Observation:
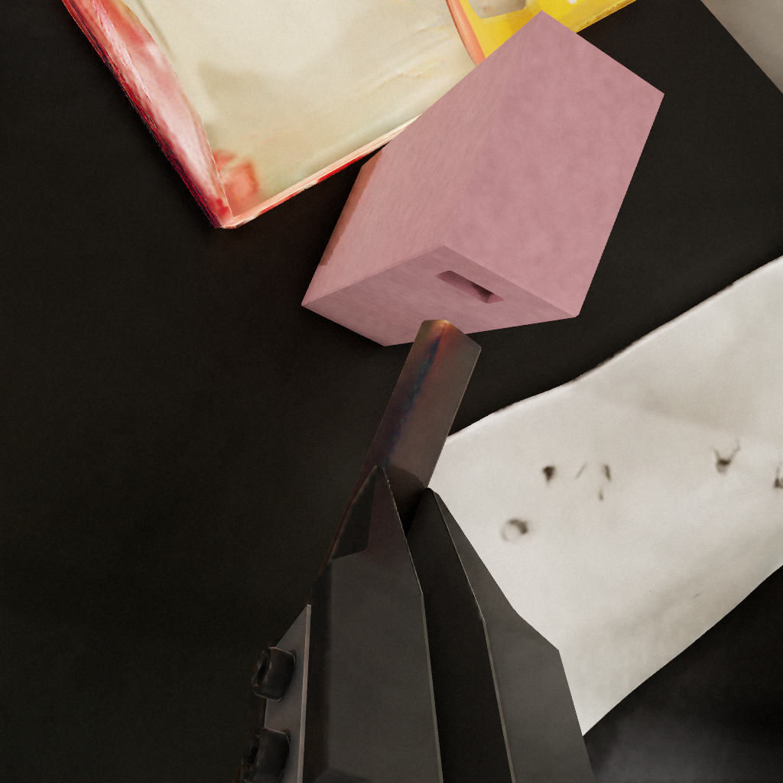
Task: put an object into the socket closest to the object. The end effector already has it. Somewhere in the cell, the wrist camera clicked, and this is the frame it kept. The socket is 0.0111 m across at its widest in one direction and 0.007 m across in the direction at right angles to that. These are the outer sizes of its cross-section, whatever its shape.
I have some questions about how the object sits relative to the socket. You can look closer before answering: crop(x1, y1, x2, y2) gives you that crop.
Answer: crop(240, 200, 580, 540)
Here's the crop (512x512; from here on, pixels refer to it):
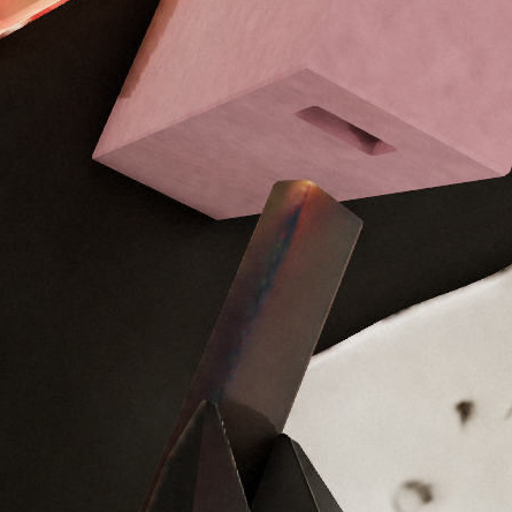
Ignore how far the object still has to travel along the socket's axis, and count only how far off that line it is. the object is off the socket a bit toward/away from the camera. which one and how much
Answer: away, 3.2 mm
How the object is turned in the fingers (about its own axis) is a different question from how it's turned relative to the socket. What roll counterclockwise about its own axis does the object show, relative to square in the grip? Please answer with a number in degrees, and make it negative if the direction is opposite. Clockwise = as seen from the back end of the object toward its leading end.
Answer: -18
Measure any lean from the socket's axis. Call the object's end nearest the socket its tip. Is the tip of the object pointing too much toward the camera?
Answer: No
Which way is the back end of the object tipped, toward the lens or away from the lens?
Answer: Toward the lens
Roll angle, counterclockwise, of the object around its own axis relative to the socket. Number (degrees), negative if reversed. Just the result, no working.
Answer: -18
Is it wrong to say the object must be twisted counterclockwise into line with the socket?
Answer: No
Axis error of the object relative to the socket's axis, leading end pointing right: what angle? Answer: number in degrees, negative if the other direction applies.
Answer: 0
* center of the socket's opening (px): (345, 131)
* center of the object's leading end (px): (320, 199)
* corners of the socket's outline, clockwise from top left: (291, 113), (316, 104), (400, 150), (372, 156)
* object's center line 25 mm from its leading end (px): (239, 402)
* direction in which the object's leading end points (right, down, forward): [0.37, -0.90, 0.25]
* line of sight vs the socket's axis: 73 degrees
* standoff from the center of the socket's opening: 7.5 mm
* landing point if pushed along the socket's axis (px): (344, 140)
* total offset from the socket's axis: 3.2 mm
